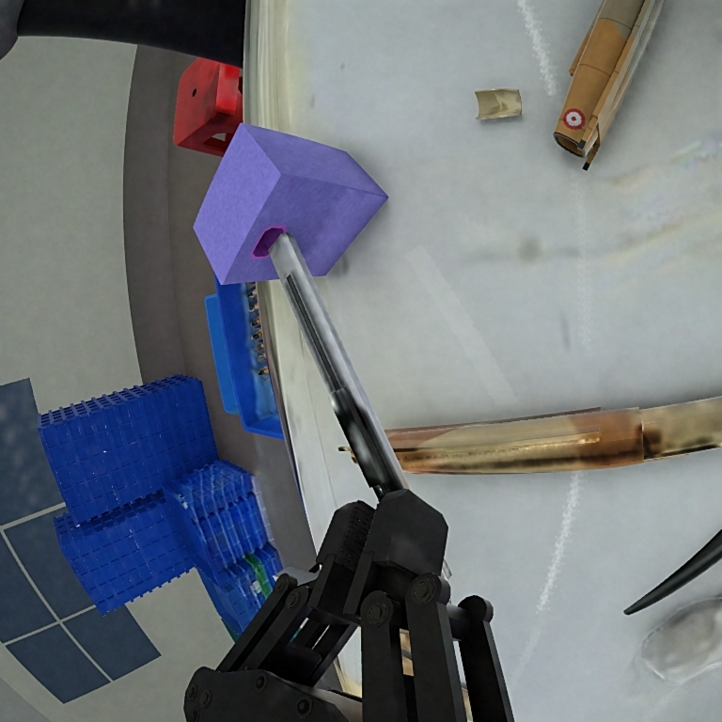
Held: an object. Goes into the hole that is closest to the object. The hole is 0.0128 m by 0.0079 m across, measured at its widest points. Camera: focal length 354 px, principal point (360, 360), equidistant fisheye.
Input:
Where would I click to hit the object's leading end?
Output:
(280, 243)
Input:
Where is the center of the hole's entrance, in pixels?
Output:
(268, 242)
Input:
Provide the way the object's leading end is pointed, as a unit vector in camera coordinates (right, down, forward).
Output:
[-0.42, -0.89, 0.19]
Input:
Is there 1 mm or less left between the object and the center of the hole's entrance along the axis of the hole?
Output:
No
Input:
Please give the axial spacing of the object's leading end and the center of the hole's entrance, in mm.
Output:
4.6 mm
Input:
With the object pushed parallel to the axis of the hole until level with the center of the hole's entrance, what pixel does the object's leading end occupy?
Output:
(274, 233)
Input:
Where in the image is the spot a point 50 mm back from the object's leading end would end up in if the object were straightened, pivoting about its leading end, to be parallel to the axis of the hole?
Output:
(367, 376)
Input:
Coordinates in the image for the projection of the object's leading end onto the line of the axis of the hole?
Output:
(274, 252)
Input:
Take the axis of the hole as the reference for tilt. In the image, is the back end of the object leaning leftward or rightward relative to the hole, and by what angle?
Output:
Leftward, 8°
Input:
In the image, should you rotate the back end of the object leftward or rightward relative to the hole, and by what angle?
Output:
Rightward, 8°
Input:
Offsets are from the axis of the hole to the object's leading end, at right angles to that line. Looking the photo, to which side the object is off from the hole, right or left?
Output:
Right
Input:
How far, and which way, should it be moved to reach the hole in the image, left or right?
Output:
3.2 mm left
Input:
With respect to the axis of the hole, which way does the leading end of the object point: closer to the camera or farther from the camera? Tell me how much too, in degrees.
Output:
Closer, 1°
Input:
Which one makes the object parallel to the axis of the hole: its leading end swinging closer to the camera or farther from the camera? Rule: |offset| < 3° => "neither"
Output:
neither
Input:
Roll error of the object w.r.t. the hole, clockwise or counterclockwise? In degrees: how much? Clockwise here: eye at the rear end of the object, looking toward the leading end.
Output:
Clockwise, 3°
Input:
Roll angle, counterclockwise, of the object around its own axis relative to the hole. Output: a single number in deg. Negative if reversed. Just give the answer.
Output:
-3
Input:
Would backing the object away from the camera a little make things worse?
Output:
No
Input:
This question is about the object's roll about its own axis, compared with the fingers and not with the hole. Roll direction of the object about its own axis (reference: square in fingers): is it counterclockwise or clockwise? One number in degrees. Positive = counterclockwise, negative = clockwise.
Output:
-1
